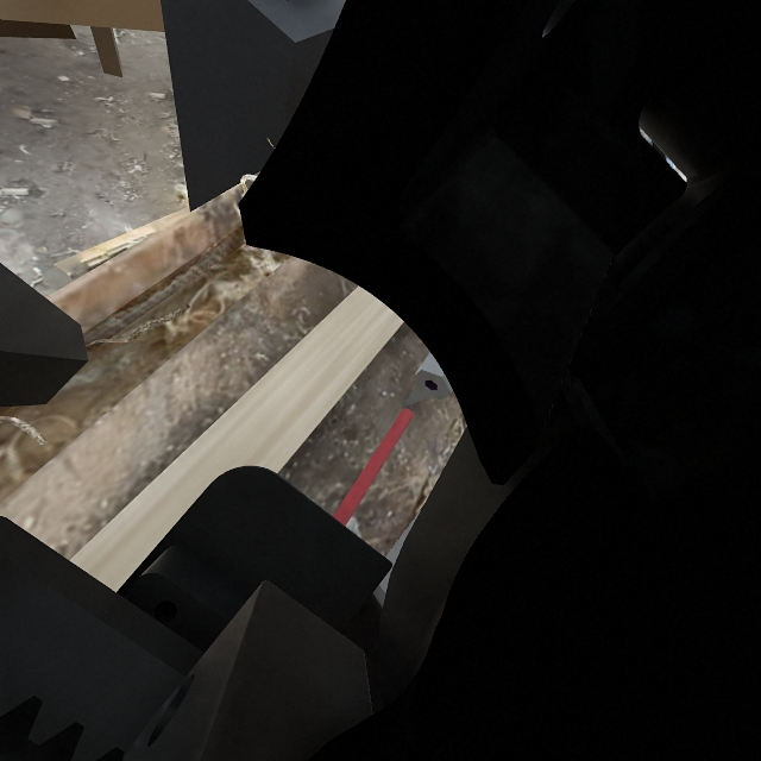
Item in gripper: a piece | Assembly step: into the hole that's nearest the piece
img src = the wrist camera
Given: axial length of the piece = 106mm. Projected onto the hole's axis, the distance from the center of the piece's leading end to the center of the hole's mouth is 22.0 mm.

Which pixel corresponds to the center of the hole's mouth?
[431, 385]
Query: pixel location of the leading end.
[408, 412]
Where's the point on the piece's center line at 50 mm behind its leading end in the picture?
[346, 510]
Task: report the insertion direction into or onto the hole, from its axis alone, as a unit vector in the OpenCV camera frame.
[0.53, -0.69, 0.50]
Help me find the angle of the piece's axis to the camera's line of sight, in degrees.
61.2°
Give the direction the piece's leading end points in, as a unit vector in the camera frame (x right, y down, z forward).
[0.51, -0.69, 0.51]
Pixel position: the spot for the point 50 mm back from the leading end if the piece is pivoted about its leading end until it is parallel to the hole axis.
[344, 509]
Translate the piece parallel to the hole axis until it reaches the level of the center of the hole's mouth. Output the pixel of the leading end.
[430, 379]
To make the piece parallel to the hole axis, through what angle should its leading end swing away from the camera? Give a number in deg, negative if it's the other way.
-0.4
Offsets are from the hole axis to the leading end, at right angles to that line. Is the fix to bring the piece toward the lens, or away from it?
Away from the lens, 3.6 mm.
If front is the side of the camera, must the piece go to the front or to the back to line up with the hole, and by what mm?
To the back, 3.6 mm.
